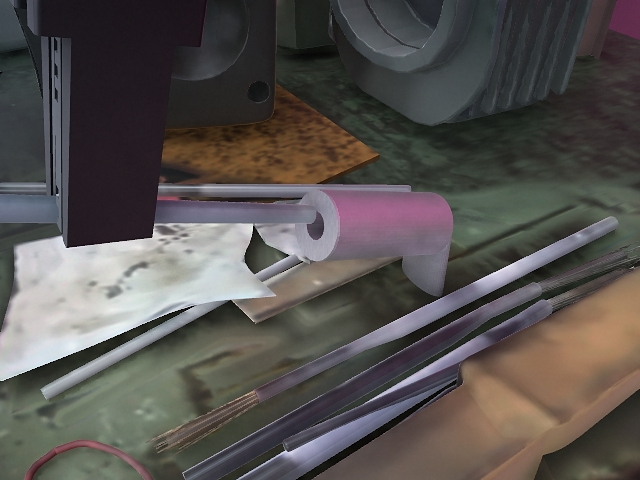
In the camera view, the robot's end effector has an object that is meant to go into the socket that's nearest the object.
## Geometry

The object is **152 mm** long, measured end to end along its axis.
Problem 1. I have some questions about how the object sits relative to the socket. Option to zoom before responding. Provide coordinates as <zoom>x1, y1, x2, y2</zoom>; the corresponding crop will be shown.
<zoom>240, 160, 360, 280</zoom>
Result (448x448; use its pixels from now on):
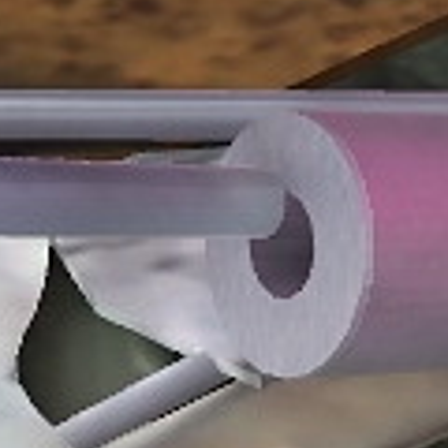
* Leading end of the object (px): (263, 202)
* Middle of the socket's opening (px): (281, 244)
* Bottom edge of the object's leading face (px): (263, 238)
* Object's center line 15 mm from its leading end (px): (71, 200)
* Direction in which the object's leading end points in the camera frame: [0.79, -0.02, 0.61]
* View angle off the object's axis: 53°
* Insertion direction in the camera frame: [0.79, -0.03, 0.61]
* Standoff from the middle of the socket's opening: 0.8 mm
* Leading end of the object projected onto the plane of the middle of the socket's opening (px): (273, 202)
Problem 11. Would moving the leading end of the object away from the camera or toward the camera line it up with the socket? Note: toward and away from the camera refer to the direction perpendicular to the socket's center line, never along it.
Toward
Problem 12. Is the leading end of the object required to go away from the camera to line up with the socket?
No
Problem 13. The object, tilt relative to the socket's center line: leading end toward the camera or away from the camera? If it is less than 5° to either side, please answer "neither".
neither
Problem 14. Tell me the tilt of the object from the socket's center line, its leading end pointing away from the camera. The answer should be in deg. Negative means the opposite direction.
1
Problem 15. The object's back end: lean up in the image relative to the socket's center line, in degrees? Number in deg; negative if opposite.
1
